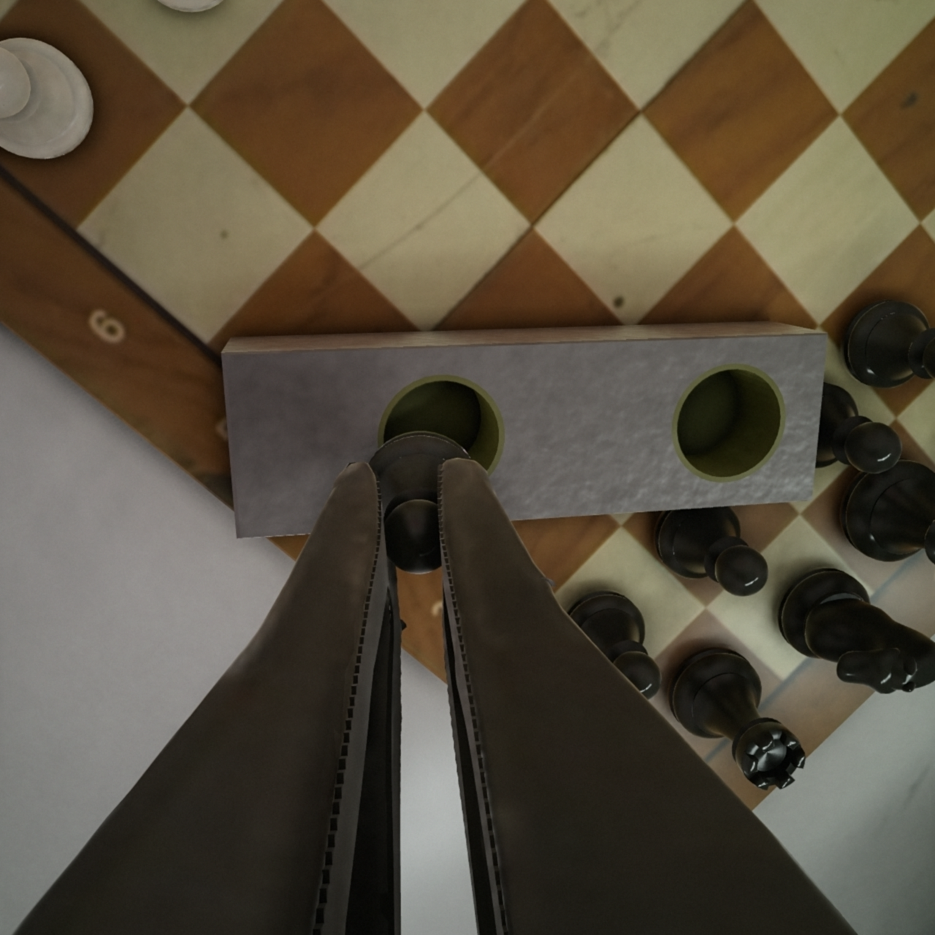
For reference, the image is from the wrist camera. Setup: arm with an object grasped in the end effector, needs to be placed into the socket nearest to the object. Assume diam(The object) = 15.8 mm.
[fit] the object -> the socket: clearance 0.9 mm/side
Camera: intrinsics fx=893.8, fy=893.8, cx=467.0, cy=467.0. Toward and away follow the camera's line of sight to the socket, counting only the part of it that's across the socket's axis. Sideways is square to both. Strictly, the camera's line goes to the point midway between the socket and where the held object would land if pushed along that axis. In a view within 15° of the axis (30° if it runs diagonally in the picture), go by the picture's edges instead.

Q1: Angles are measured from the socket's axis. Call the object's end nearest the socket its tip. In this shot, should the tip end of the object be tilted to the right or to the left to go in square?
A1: It should be tilted to the left.
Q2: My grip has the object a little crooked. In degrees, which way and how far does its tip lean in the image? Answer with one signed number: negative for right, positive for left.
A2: -8°
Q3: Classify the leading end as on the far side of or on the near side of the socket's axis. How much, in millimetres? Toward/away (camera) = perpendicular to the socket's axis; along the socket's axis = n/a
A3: 1 mm to the far side
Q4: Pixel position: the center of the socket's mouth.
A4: [441, 438]
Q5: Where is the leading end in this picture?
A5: [421, 486]
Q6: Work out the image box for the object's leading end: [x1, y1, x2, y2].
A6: [363, 429, 479, 540]
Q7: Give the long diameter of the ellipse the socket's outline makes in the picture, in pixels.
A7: 117
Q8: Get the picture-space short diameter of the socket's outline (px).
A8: 112
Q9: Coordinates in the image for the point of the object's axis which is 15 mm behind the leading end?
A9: [419, 522]
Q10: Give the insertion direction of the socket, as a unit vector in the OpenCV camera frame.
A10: [-0.18, -0.26, 0.95]
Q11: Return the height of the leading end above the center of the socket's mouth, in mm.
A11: 14
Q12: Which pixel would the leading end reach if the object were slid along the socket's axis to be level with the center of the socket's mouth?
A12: [409, 460]
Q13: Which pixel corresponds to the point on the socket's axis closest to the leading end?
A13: [457, 462]
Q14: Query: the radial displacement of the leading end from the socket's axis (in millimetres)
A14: 6
